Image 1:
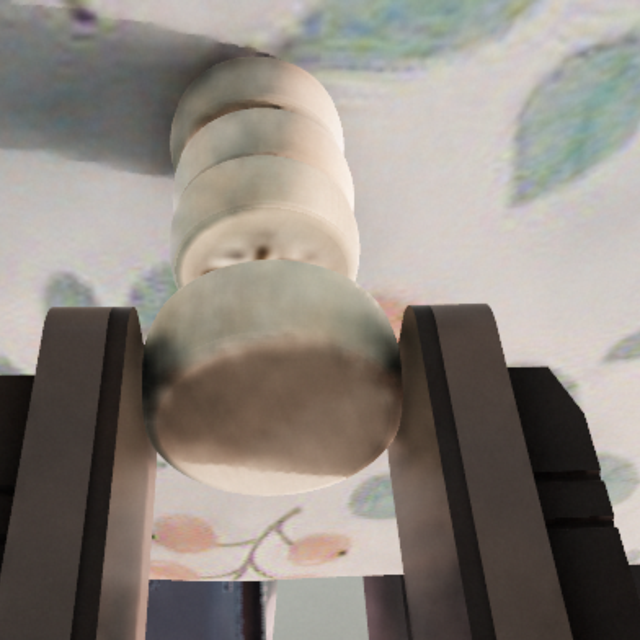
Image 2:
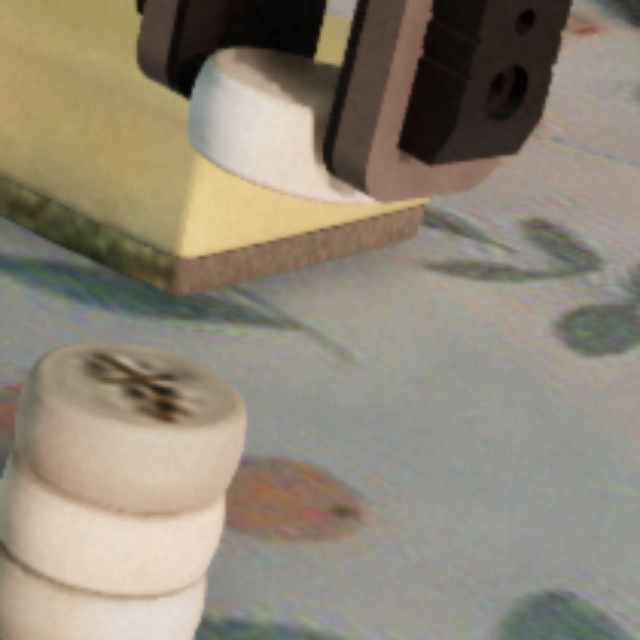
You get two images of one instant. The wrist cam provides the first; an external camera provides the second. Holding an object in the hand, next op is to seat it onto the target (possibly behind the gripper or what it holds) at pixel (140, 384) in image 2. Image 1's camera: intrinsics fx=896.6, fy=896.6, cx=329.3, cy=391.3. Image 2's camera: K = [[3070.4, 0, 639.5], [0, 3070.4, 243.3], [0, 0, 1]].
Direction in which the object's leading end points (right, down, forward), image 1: [-0.07, -0.76, 0.65]
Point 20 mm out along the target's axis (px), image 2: [177, 217]
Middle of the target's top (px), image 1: [266, 276]
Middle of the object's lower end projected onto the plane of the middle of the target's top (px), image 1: [265, 181]
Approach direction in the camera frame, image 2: [-0.25, 0.91, 0.32]

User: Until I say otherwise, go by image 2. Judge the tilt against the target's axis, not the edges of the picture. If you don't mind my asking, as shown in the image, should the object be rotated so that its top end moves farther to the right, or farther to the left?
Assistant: Its top end should move 3.2° farther to the left.

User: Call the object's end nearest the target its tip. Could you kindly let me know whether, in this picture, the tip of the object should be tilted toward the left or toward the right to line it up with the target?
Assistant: The tip should be tilted toward the right.
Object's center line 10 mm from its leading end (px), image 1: [274, 426]

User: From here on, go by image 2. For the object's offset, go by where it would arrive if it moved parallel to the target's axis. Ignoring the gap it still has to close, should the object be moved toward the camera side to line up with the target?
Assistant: Yes

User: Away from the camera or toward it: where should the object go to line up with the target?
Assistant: Toward it
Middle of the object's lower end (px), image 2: [289, 167]
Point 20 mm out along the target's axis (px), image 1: [270, 403]
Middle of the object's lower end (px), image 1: [271, 346]
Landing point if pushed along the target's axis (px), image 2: [243, 365]

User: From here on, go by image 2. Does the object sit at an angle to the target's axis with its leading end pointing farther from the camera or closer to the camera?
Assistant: Closer

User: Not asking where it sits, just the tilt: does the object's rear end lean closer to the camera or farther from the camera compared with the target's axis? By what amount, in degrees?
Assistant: Farther, 3.1°
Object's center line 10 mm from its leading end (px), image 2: [313, 83]
